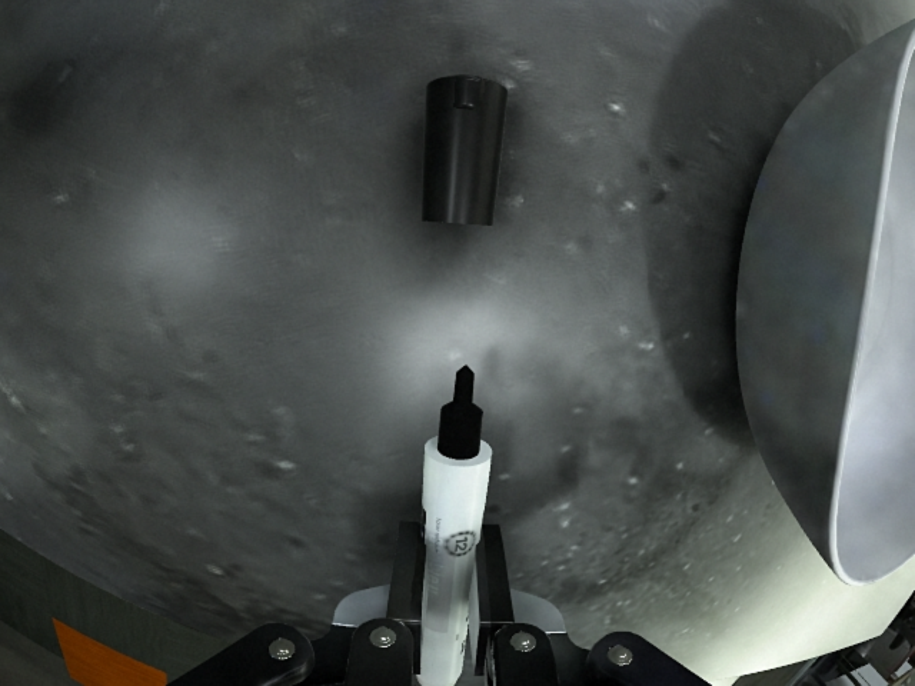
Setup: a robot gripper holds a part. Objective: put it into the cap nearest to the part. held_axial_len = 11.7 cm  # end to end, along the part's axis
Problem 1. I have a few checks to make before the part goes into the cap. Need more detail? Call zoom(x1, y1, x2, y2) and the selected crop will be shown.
zoom(330, 120, 660, 450)
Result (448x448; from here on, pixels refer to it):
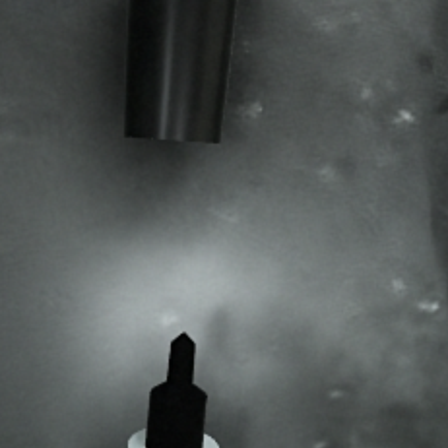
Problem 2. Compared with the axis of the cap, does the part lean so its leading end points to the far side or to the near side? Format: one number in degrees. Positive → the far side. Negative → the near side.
-0.5
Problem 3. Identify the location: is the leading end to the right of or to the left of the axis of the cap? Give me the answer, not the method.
Right
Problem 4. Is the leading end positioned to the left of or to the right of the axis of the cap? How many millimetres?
4 mm right
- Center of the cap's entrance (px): (172, 140)
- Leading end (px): (184, 331)
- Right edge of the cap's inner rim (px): (204, 142)
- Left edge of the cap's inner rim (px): (139, 137)
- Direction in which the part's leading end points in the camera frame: [0.08, -0.96, -0.27]
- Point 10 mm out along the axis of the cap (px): (167, 199)
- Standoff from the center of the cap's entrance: 30 mm
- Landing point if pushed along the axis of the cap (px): (199, 142)
